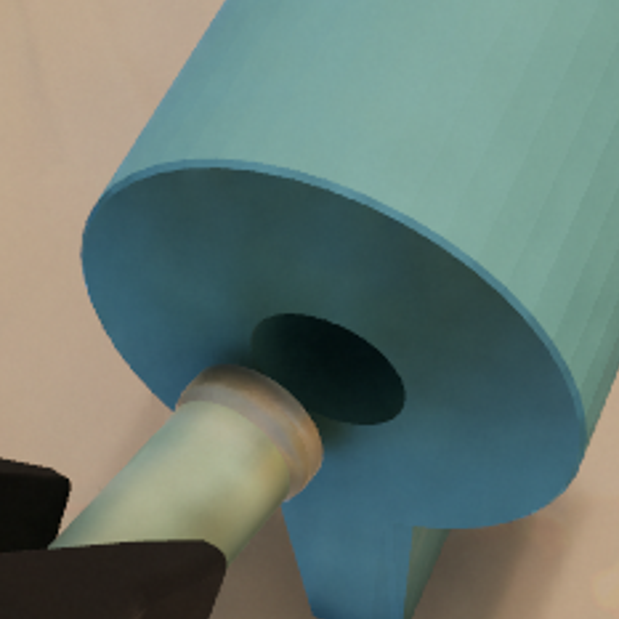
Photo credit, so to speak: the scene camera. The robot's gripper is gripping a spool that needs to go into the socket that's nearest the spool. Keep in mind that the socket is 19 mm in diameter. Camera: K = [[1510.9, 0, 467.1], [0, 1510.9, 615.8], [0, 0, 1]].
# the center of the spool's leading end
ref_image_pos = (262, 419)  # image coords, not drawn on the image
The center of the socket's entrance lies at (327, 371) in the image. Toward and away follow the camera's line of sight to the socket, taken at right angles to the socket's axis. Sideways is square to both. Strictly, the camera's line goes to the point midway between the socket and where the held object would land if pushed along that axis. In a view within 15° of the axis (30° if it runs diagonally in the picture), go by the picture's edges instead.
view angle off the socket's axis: 58.1°
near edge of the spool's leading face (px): (283, 379)
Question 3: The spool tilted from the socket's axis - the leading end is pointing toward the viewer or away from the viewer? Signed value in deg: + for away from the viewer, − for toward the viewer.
5.3
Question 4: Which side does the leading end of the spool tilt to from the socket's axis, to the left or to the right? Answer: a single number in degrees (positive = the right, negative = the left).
11.2
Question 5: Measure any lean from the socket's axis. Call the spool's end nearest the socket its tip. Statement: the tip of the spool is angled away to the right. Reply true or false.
true
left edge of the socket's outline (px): (252, 330)
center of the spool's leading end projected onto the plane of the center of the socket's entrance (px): (271, 402)
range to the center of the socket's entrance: 17.5 cm
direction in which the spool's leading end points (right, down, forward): [0.48, -0.70, 0.54]
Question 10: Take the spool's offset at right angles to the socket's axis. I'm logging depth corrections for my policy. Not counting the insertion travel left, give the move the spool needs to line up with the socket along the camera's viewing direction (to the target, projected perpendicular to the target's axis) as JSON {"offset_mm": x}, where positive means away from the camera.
{"offset_mm": -12.2}
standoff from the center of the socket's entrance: 2.7 mm
